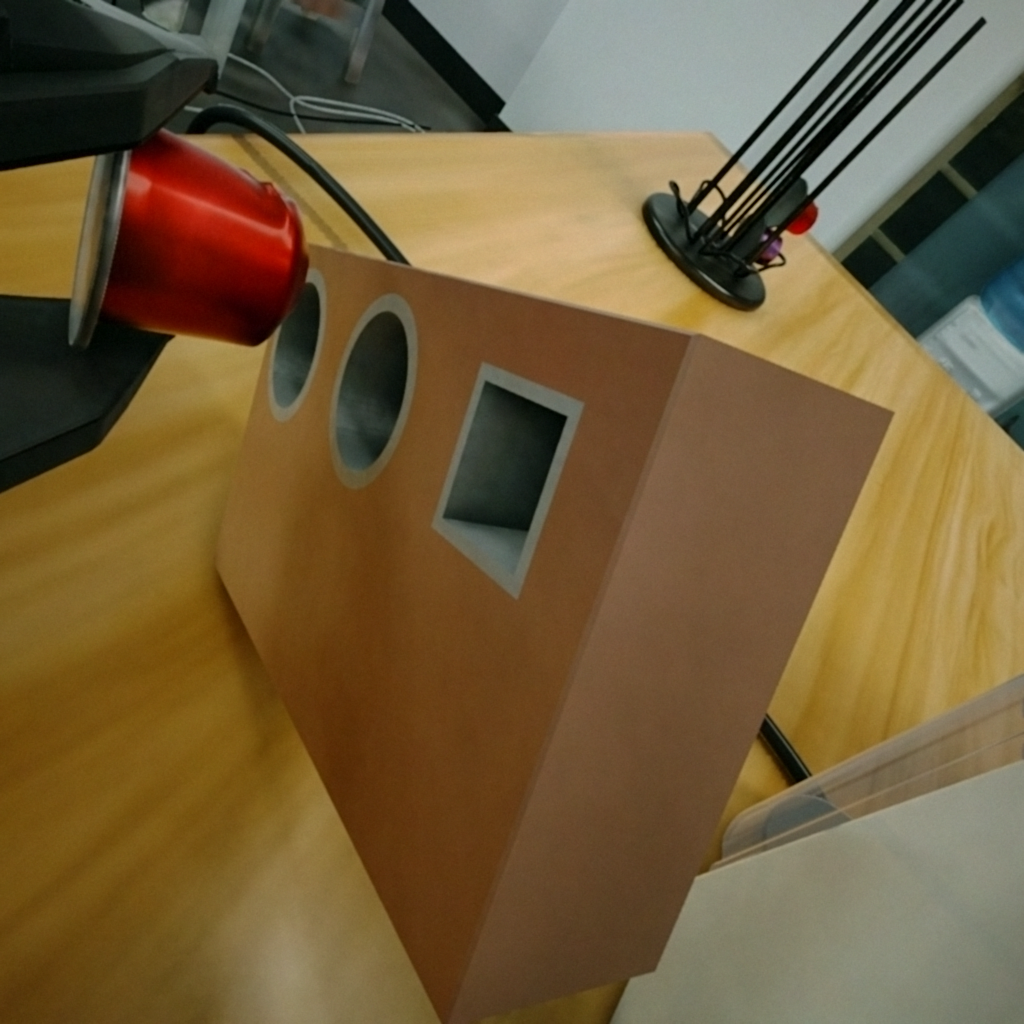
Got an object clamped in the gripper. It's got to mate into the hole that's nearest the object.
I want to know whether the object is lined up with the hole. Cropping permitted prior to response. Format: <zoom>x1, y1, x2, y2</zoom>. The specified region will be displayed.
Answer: <zoom>0, 90, 560, 650</zoom>
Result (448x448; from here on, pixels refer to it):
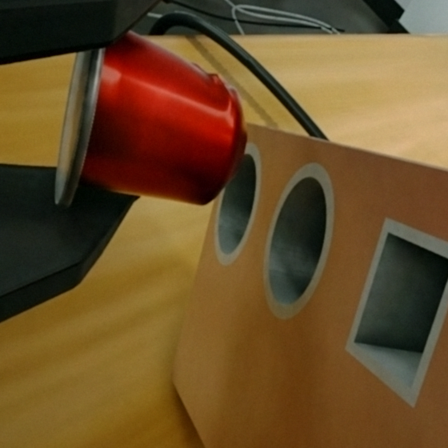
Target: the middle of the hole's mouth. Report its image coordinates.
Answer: (295, 241)
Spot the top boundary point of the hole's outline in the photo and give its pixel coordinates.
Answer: (311, 176)
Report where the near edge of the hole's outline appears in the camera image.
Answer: (321, 252)
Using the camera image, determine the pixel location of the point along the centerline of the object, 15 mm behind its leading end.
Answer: (155, 124)
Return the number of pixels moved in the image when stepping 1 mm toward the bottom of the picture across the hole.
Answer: 4.6
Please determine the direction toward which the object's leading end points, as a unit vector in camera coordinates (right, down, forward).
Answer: [0.81, 0.13, 0.57]
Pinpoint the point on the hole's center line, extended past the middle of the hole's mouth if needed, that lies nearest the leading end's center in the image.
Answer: (216, 221)
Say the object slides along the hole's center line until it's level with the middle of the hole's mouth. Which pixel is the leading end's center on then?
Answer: (316, 176)
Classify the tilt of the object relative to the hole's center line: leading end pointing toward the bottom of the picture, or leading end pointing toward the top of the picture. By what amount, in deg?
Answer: 0°
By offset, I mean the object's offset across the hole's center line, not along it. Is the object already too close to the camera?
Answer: Yes
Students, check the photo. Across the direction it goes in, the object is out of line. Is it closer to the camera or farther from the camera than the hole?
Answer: Closer
